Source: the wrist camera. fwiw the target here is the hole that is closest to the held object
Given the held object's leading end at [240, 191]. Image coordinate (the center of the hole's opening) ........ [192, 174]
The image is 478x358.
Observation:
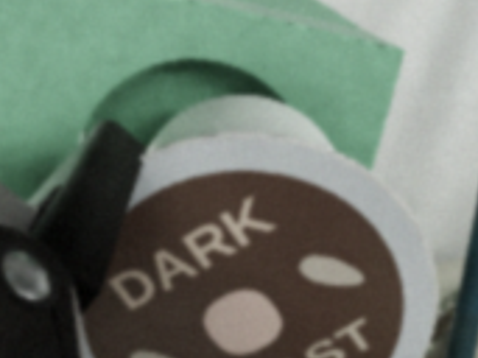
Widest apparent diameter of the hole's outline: 233 px
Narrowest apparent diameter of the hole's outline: 220 px
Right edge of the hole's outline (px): [306, 148]
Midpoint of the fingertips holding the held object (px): [229, 292]
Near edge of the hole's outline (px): [166, 60]
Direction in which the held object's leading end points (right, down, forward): [0.05, -0.28, 0.96]
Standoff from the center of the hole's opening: 2 mm
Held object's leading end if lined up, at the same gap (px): [192, 178]
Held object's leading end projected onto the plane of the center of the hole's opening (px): [239, 187]
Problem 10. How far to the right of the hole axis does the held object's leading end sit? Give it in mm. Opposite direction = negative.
8
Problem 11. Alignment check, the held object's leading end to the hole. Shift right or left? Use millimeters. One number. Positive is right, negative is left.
-8
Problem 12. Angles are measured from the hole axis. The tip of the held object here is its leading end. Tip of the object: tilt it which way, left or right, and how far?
6° to the left
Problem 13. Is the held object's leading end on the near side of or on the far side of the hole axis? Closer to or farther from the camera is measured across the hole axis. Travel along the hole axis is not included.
Far side
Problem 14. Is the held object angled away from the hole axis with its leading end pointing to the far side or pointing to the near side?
Near side
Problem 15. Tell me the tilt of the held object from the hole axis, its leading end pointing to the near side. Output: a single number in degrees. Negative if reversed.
3
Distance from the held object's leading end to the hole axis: 9 mm
